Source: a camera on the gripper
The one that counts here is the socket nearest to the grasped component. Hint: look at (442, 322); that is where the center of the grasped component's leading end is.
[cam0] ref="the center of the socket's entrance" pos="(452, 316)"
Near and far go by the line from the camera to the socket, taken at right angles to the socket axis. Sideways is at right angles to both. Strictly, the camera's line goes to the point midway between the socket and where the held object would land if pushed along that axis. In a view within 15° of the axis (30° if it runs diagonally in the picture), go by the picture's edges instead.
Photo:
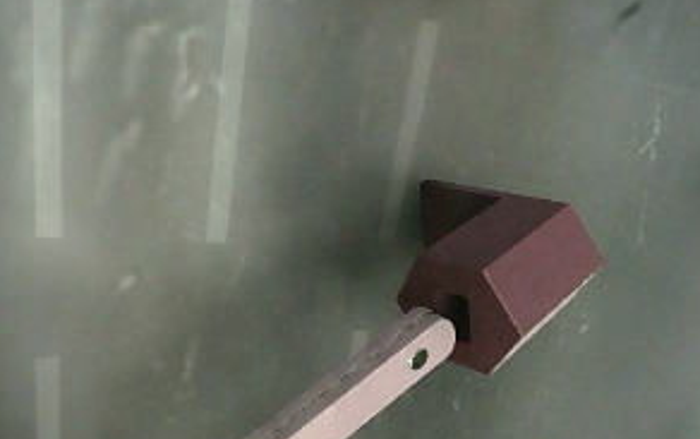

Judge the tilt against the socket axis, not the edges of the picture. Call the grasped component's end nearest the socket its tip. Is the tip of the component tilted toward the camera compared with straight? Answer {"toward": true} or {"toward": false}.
{"toward": true}
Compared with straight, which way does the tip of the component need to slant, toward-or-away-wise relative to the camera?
Away from the camera
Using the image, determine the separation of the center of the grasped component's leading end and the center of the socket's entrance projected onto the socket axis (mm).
3.5
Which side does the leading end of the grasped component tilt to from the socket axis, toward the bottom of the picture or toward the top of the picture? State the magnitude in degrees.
0°
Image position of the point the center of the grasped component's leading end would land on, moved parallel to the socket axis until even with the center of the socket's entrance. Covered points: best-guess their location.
(451, 315)
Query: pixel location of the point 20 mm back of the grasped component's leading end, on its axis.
(377, 374)
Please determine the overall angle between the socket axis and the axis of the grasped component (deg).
15
